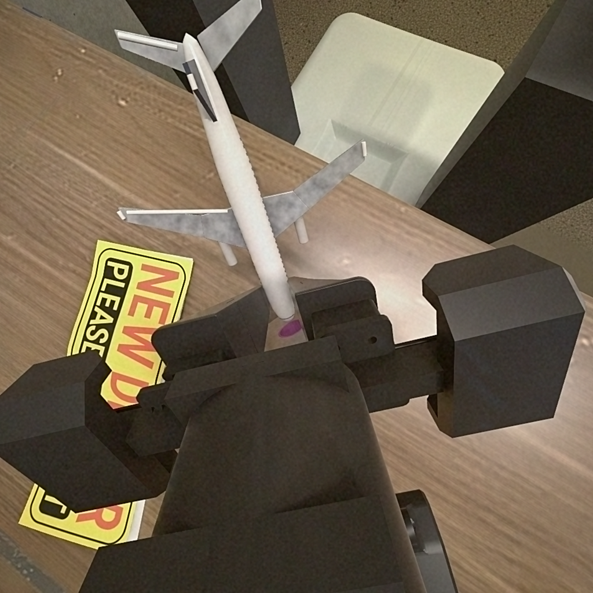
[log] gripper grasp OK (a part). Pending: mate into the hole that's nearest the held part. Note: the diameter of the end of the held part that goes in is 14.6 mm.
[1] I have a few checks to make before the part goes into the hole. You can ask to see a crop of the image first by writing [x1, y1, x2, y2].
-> [220, 260, 320, 360]
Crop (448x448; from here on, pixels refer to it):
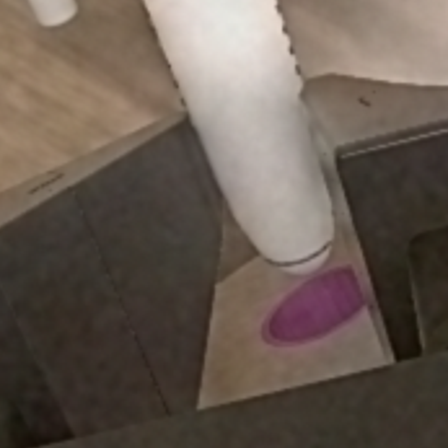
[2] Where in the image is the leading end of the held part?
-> (307, 268)
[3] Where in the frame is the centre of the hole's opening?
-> (322, 303)
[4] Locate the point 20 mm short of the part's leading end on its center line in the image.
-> (268, 164)
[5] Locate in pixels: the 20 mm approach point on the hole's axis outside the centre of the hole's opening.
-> (260, 189)
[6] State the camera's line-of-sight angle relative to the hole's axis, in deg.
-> 65.4
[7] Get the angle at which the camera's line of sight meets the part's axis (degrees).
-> 50.4
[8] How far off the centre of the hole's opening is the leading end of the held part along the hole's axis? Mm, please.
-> 4.1 mm
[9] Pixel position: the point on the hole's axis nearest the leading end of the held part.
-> (310, 280)
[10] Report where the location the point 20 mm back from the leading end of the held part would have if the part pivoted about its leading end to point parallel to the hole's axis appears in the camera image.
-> (246, 154)
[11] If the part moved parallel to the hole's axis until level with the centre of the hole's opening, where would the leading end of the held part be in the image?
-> (319, 291)
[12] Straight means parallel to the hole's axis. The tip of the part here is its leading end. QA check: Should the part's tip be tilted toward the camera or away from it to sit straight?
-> The tip should be tilted 16.9° toward the camera.
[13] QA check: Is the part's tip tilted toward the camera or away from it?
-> The tip is tilted 16.9° away from the camera.
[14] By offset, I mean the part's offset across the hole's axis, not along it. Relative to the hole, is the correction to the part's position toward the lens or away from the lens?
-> Toward the lens
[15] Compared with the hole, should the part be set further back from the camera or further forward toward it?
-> Further forward
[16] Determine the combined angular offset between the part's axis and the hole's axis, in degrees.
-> 18.0
